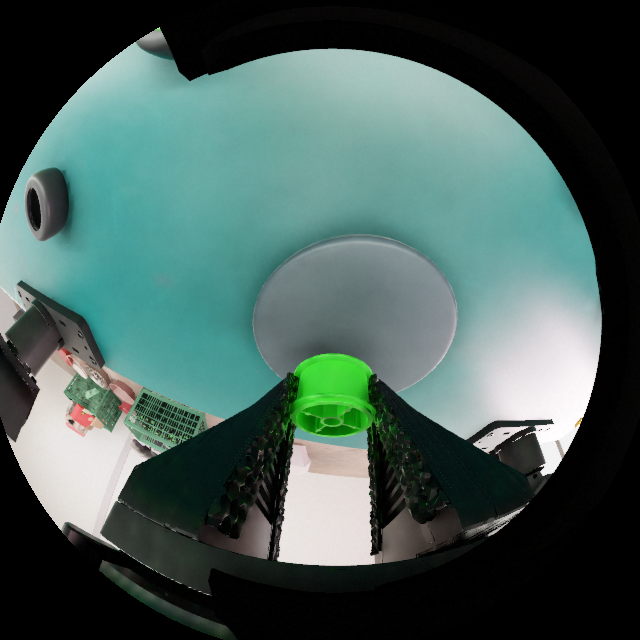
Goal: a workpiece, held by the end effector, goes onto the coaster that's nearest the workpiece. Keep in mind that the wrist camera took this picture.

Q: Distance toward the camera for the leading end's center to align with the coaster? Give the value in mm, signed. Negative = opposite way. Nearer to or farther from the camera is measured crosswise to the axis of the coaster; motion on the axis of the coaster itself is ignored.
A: 3.2
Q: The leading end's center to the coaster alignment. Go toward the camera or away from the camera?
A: toward
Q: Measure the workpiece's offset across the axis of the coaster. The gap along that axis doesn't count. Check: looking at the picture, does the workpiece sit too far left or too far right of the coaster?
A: Too far left
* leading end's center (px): [333, 377]
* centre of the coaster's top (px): [357, 346]
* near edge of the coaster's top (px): [357, 269]
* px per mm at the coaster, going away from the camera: 1.5
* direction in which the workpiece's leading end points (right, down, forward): [0.07, -0.62, 0.78]
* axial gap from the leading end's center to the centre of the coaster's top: 15.8 mm
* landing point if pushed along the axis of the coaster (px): [334, 352]
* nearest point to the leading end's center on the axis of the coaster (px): [359, 372]
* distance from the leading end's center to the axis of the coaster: 11.9 mm
